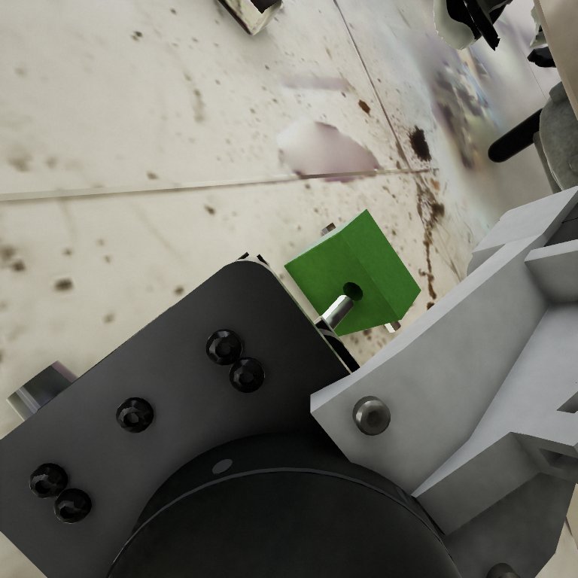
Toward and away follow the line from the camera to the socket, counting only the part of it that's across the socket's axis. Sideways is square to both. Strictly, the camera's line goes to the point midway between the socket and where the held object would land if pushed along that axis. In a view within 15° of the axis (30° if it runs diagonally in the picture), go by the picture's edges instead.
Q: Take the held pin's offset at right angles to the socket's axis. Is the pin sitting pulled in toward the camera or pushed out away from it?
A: Pushed out away from the camera, 7.7 mm.
